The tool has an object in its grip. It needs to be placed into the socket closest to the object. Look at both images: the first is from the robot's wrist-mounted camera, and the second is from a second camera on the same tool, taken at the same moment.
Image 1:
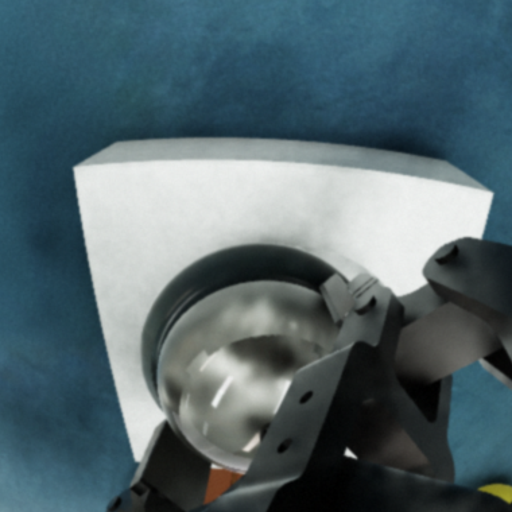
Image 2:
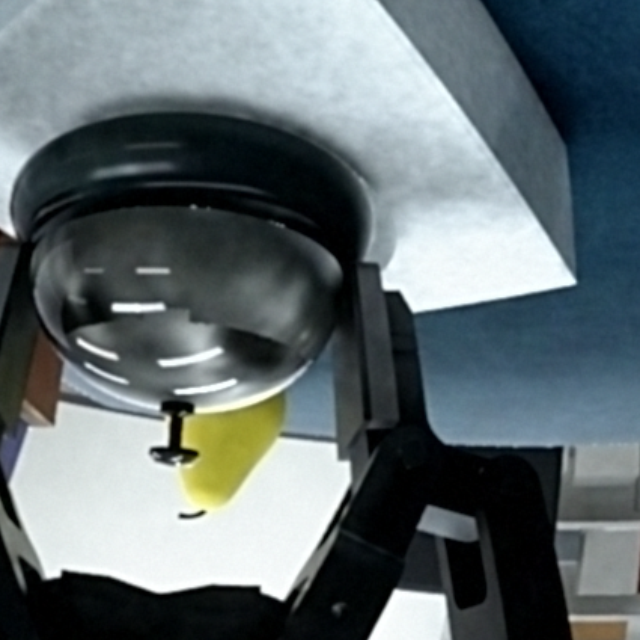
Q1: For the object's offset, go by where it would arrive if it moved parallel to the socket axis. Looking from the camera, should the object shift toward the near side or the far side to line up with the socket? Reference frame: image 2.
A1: Far side
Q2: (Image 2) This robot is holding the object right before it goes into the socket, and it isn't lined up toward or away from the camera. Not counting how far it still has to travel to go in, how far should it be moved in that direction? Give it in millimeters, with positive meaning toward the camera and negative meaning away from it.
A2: -10.5 mm
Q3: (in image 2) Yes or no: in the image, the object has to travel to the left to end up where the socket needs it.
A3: No
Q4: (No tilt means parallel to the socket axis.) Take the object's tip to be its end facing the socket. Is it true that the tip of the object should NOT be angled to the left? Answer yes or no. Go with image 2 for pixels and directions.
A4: yes
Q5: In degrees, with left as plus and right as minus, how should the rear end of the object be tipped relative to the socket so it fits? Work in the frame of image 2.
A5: +10°
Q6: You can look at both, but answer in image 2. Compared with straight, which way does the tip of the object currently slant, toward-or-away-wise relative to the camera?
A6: Away from the camera
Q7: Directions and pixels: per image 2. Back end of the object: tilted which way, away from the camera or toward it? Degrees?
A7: Toward the camera, 2°
